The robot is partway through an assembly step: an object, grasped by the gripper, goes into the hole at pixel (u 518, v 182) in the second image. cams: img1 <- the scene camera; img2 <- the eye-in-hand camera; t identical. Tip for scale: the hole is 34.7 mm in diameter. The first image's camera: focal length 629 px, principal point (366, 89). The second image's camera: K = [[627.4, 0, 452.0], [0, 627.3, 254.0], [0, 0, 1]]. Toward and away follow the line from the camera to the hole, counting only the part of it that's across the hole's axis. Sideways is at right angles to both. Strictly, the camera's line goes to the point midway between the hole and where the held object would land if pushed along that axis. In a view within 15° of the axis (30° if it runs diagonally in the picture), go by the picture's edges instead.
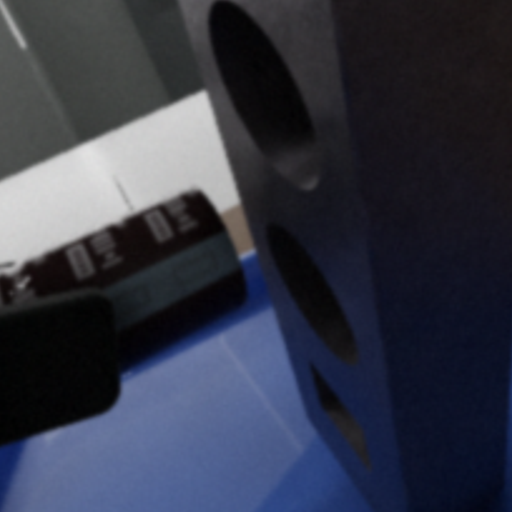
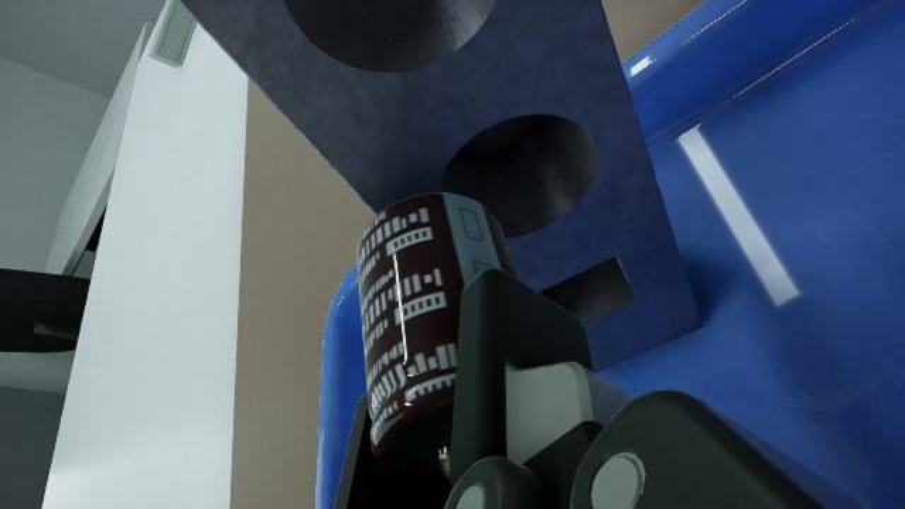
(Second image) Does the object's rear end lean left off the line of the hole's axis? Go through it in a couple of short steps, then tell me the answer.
Leading end at (430, 247)
20 mm back along its center line: (445, 322)
If it were straight, that would be at (451, 326)
The difference has a component of 4.3 px left
At about 5.44 px/mm, that's 4.3 / 5.44 = 0.8 mm
Its rear end leans asin(0.8 / 20) = 2° that way, so its leading end points right
Final answer: Yes
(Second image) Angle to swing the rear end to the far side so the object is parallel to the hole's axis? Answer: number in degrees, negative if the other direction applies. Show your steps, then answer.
If it were straight, the object would be seen about 49° from end-on
It's seen about 45° from end-on
Its rear end leans 49 - 45 = 4° to the near side, so its leading end points to the far side
Final answer: 4
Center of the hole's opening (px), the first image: (309, 293)
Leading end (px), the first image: (219, 244)
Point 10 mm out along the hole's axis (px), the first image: (269, 320)
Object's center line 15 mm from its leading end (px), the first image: (155, 275)
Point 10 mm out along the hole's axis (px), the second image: (533, 214)
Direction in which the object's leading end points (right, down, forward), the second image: [-0.16, -0.70, 0.70]
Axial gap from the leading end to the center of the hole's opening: 9.7 mm
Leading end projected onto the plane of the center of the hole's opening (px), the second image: (421, 214)
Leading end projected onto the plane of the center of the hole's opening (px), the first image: (256, 222)
